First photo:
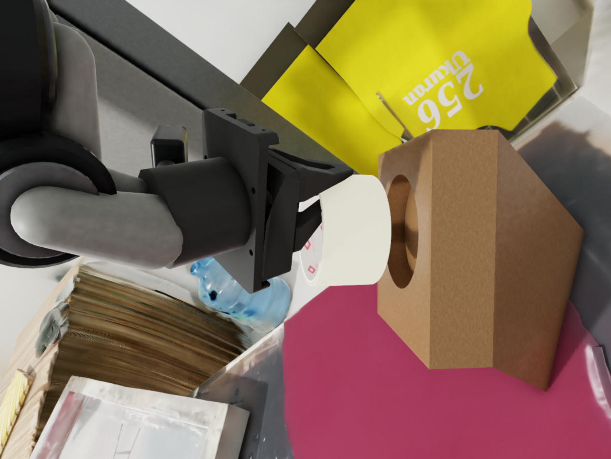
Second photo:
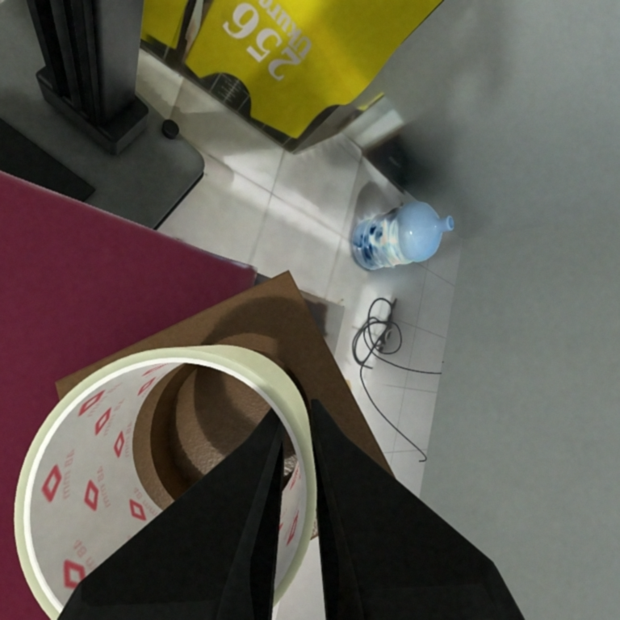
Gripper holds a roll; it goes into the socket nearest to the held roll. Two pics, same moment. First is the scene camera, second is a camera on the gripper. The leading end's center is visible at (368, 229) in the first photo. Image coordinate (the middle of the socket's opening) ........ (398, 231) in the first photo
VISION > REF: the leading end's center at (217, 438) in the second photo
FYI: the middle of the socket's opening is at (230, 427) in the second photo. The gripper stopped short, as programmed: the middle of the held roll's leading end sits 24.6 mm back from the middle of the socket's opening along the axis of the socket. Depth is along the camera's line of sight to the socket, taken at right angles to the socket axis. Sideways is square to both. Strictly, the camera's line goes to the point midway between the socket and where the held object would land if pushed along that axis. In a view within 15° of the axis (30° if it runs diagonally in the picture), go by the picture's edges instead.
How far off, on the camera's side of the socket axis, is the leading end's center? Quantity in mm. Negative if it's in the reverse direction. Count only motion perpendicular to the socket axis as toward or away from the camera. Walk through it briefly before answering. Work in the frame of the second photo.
The second photo: leading end at (217, 438), socket at (230, 427)
The first photo: leading end at (368, 229), socket at (398, 231)
Let g be the gap along the axis, d the offset away from the second photo's camera, and s the offset downward in the second photo
s ≈ 1.2 mm
In the second photo it looks 6.7 mm out along the axis: 0.34 g + 0.94 d - 0.01 s = 6.7
In the first photo it looks 23.1 mm out along the axis: 0.96 g + 0.01 d - 0.29 s = 23.1
Solving: g = 24.4 mm, d = -1.7 mm
Answer: +1.7

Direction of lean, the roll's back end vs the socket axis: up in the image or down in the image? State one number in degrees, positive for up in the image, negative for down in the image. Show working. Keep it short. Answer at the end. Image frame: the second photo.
Leading end at (217, 438)
30 mm back along its center line: (192, 468)
If it were straight, that would be at (186, 456)
The difference has a component of 13.4 px down in the image
At about 2.96 px/mm, that's 13.4 / 2.96 = 4.5 mm
Its back end leans asin(4.5 / 30) = 9° that way, so its leading end points up in the image
Answer: -9

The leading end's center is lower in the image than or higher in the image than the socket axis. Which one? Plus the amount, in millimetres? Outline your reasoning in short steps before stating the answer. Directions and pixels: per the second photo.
Leading end at (217, 438), socket at (230, 427)
Gap along the axis ≈ 24.6 mm
Pushed straight in, it lands at (234, 428)
Its miss has a component of 2.3 px down in the image
Scale that way ≈ 1.89 px/mm
Offset = 2.3 / 1.89 = 1.2 mm
Answer: 1.2 mm lower

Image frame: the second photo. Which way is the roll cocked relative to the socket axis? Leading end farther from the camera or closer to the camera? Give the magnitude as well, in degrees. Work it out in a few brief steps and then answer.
Leading end at (217, 438)
30 mm back along its center line: (192, 468)
If it were straight, that would be at (186, 456)
The difference has a component of 0.8 px closer to the camera
At about 2.98 px/mm, that's 0.8 / 2.98 = 0.3 mm
Its back end leans asin(0.3 / 30) = 1° that way, so its leading end points farther from the camera
Answer: 1° farther
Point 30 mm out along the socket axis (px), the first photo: (361, 231)
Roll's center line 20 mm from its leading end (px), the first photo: (344, 229)
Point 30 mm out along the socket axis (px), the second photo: (208, 440)
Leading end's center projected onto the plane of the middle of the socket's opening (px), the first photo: (399, 229)

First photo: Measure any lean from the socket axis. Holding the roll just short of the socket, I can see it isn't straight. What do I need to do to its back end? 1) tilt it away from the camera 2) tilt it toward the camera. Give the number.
1
